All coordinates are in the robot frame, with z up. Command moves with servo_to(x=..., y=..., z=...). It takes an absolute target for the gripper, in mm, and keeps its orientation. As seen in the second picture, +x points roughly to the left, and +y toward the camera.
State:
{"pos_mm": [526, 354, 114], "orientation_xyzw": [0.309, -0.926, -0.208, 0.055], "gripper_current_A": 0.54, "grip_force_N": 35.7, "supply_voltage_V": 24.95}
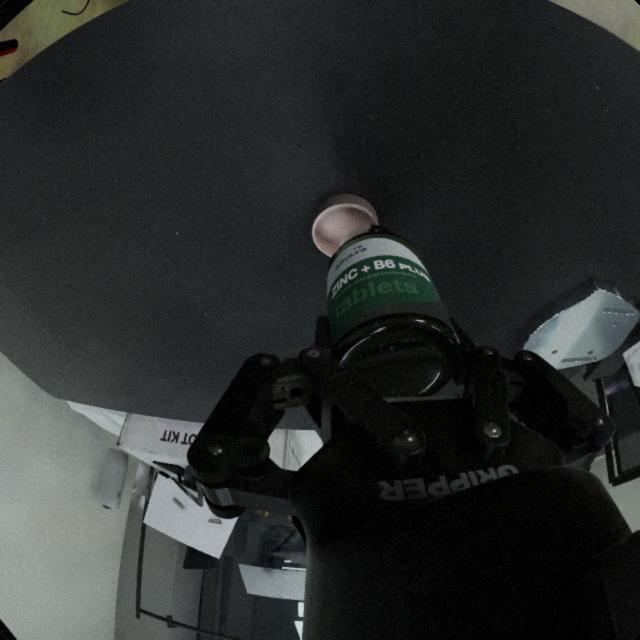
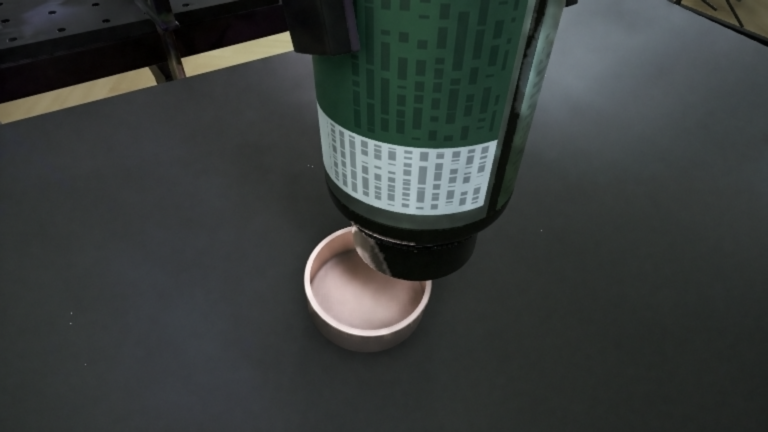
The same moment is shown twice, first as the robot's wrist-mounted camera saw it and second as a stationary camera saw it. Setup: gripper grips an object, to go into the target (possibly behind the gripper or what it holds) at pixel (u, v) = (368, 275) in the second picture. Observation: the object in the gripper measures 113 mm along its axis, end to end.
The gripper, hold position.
servo_to(x=526, y=354, z=114)
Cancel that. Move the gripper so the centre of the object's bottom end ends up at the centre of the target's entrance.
servo_to(x=542, y=362, z=93)
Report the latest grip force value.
35.7 N
